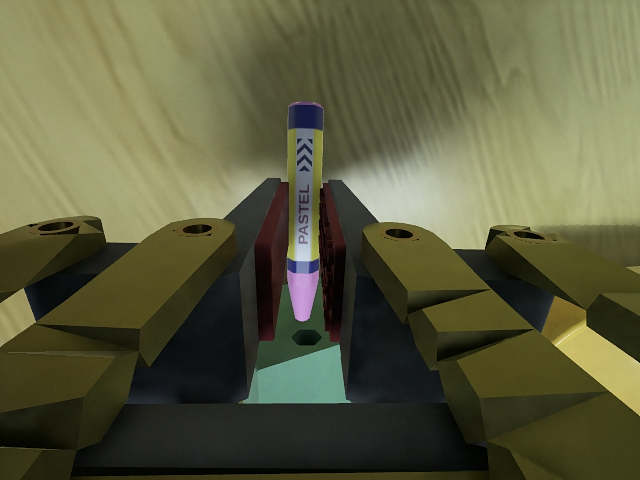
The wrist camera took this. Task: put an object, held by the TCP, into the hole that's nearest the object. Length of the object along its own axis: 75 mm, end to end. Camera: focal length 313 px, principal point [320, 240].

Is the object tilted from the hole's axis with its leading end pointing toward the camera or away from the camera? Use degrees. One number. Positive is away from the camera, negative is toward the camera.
-4

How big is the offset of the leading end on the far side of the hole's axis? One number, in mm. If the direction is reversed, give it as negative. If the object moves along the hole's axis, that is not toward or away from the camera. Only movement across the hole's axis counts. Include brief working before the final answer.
Leading end at [302, 319], hole at [306, 337]
Gap along the axis ≈ 12.4 mm
Pushed straight in, it lands at [302, 347]
Its miss has a component of 10.5 px toward the camera
Scale that way ≈ 1.5 px/mm
Offset = 10.5 / 1.5 = 7.0 mm
=> -7.0

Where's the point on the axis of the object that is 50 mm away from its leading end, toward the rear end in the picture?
[304, 183]

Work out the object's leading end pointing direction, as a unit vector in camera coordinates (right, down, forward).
[-0.03, 0.98, 0.21]

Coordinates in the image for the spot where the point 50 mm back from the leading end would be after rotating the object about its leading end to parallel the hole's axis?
[302, 184]

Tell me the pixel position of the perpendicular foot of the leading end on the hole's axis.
[306, 309]

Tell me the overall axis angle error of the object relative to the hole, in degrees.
4°
